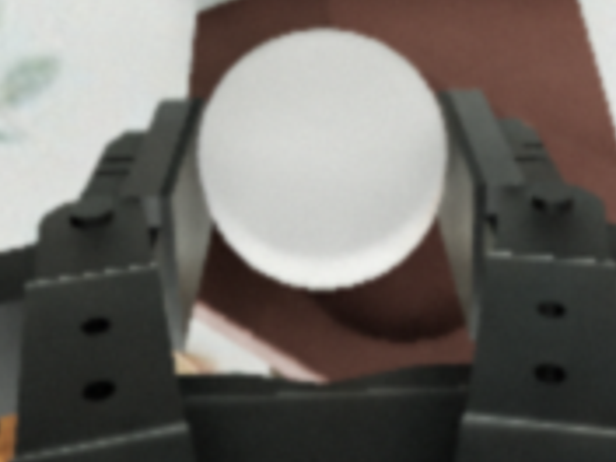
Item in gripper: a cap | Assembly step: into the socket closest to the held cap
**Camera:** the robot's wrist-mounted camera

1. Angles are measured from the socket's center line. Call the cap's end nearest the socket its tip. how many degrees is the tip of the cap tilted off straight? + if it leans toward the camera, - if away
-9°
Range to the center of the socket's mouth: 18.6 cm
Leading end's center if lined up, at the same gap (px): (406, 159)
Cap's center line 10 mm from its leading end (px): (322, 150)
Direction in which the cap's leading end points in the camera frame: [0.00, 0.35, 0.94]
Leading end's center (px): (324, 166)
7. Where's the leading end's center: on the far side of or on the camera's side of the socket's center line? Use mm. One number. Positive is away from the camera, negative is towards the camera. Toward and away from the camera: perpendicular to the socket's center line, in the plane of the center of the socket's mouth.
-1
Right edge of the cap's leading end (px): (443, 166)
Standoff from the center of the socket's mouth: 29 mm
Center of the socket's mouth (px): (401, 222)
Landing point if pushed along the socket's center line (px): (330, 228)
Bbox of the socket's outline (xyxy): [284, 116, 520, 341]
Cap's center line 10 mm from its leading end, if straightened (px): (321, 140)
